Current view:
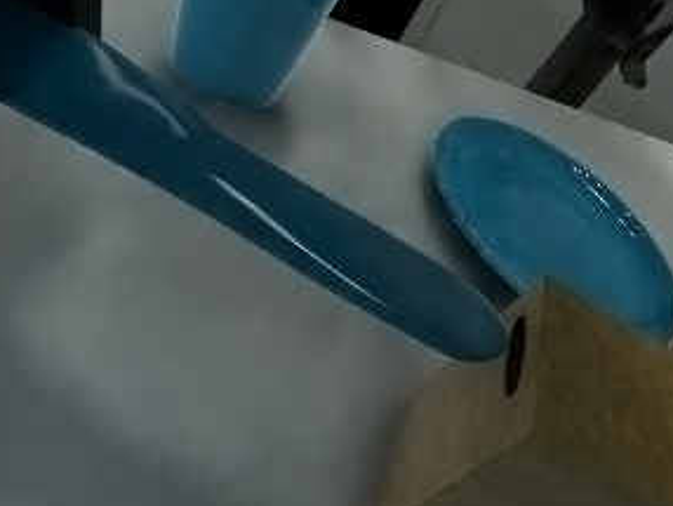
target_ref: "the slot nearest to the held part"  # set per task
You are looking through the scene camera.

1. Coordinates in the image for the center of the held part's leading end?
(505, 345)

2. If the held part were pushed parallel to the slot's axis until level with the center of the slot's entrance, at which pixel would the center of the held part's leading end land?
(524, 356)

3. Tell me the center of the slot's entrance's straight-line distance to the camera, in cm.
8.2 cm

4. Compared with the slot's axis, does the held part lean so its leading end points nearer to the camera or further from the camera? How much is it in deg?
0°

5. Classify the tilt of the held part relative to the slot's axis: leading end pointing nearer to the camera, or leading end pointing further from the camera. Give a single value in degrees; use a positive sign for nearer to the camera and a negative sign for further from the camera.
0

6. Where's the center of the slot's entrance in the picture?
(515, 353)

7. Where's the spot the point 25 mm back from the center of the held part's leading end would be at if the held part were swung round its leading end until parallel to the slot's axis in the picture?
(344, 251)

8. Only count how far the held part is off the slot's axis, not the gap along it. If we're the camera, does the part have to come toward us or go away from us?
away from us

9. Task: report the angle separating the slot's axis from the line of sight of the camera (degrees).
66°
